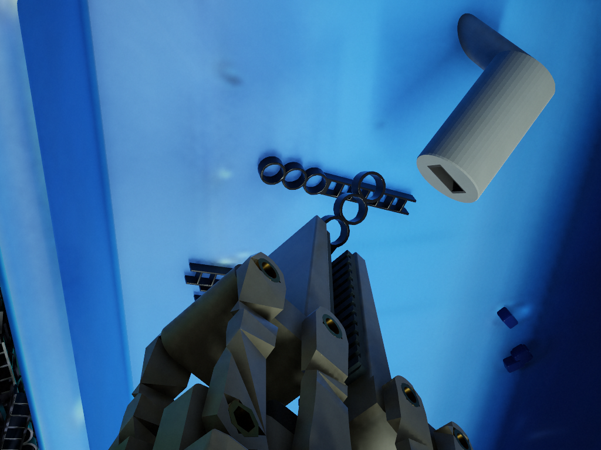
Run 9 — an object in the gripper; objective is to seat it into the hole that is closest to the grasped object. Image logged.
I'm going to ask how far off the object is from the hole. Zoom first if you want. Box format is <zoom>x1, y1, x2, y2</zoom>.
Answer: <zoom>300, 70, 490, 260</zoom>
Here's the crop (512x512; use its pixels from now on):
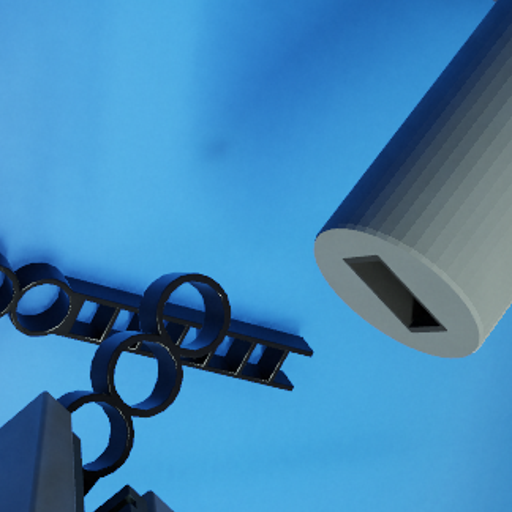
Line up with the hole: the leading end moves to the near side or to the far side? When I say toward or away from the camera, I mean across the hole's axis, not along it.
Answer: near side
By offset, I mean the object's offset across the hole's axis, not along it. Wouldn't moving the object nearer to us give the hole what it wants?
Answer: Yes
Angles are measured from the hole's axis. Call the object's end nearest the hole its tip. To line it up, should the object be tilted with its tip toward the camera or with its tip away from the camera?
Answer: Tilt it 4° with its tip away from the camera.
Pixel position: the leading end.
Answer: [210, 283]
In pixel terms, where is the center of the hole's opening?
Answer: [394, 294]
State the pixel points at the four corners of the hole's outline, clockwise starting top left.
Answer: [349, 263], [380, 260], [440, 326], [409, 327]
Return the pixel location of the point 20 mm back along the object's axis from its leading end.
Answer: [104, 413]
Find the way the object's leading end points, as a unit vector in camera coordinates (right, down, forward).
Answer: [0.63, -0.76, 0.17]
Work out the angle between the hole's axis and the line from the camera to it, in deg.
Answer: 66 degrees
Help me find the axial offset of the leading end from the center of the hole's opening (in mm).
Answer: 11.4 mm
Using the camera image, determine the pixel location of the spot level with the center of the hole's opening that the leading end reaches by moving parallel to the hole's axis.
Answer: [266, 211]
